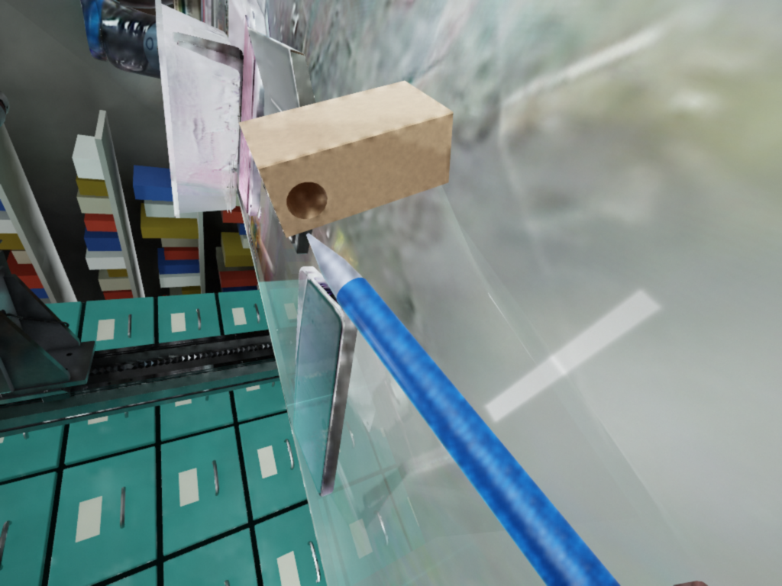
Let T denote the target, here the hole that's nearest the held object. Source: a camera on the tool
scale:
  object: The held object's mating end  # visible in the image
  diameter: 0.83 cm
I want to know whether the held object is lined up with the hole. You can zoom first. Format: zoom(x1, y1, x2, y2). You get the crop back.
zoom(150, 110, 370, 330)
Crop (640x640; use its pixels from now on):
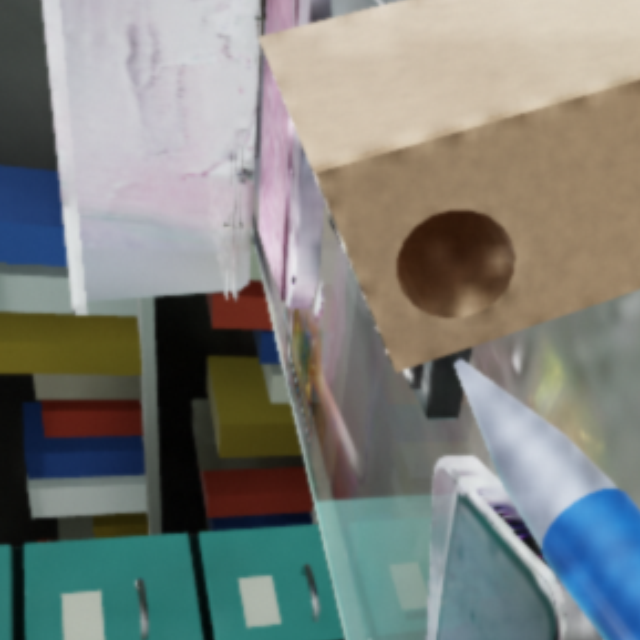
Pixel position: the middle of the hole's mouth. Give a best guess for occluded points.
[457, 266]
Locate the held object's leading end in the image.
[459, 363]
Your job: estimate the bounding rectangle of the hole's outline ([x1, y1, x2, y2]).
[396, 210, 515, 318]
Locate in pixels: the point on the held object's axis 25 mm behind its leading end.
[607, 554]
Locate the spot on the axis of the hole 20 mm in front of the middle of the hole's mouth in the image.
[515, 373]
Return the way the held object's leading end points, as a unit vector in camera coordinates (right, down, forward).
[-0.58, -0.67, 0.46]
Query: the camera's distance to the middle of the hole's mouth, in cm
11.2 cm
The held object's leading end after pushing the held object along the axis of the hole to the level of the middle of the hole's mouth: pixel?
[401, 245]
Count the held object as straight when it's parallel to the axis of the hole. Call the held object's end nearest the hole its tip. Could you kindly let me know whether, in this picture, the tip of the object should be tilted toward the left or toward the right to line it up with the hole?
The tip should be tilted toward the right.
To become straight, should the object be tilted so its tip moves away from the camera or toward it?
It should be tilted so its tip moves away from the camera.
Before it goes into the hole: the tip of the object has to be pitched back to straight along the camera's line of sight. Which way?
Away from the lens
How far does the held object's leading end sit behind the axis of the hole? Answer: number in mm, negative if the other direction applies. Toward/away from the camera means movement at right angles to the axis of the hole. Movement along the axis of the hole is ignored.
-4.9
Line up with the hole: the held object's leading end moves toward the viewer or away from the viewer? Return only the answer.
Away
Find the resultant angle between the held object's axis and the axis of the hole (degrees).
12 degrees
